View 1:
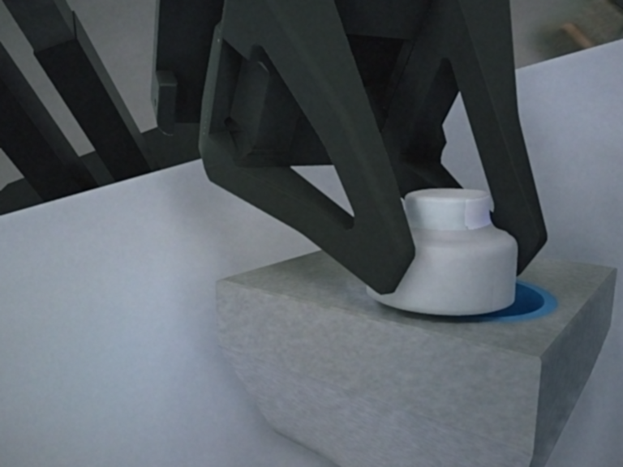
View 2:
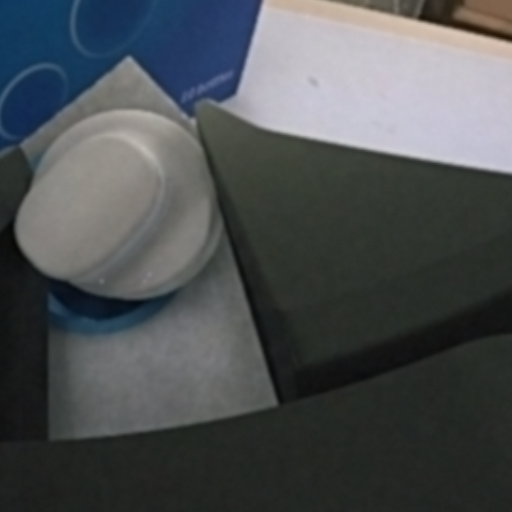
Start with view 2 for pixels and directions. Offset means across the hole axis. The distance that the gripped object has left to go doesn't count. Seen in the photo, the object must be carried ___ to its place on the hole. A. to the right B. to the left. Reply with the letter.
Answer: B
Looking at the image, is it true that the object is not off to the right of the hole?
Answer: No
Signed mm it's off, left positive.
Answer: -9 mm
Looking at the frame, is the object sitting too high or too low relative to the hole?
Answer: Too high
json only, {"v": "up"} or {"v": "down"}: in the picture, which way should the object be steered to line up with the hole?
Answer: {"v": "down"}
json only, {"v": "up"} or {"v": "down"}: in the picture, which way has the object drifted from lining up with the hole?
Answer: {"v": "up"}
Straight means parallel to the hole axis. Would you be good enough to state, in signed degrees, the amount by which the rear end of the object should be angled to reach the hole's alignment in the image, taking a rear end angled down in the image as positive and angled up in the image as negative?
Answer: -2°
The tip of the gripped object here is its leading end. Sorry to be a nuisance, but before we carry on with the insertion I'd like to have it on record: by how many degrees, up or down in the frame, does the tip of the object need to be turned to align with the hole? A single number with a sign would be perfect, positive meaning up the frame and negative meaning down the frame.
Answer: -2°
